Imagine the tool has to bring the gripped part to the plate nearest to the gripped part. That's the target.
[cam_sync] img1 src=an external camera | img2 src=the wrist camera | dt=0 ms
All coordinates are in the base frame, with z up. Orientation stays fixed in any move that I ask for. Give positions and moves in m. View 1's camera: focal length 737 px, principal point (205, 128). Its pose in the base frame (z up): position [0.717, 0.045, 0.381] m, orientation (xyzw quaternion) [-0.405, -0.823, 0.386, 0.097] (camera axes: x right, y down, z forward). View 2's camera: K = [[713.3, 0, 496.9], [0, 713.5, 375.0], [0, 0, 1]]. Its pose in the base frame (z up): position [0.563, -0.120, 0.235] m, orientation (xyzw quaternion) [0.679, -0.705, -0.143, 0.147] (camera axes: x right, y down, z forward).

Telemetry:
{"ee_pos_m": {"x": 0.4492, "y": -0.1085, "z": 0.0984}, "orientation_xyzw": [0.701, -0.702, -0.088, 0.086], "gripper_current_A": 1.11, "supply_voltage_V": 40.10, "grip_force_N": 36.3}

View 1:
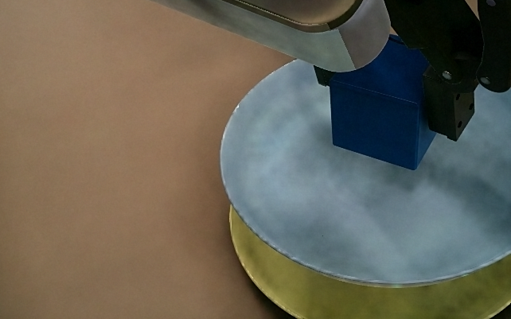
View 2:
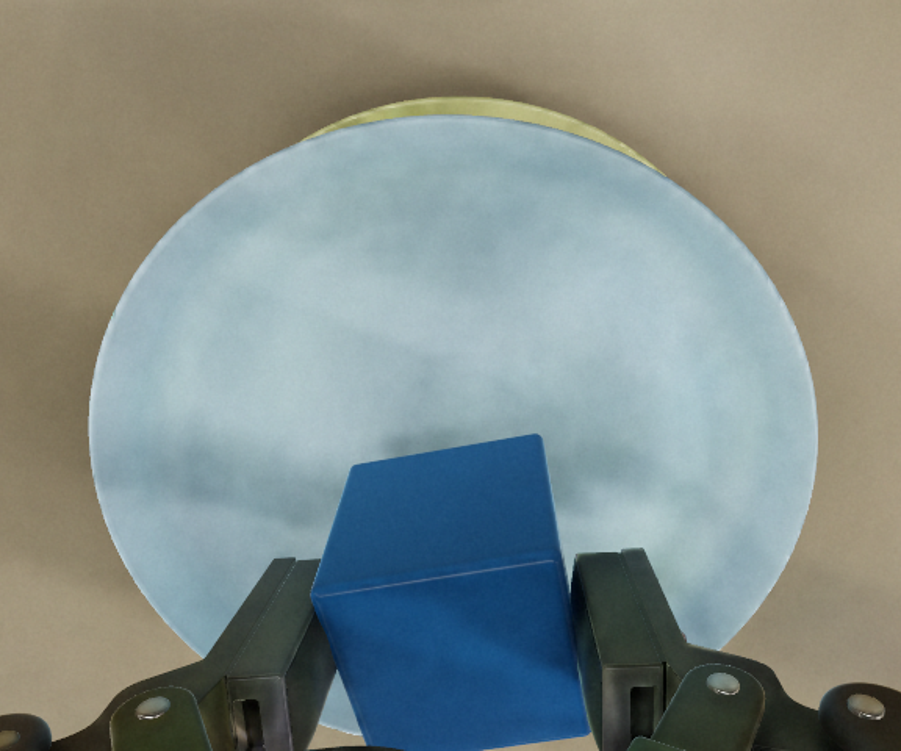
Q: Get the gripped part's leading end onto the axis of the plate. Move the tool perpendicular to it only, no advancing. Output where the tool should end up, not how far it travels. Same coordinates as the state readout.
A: {"x": 0.4581, "y": -0.1074, "z": 0.0984}
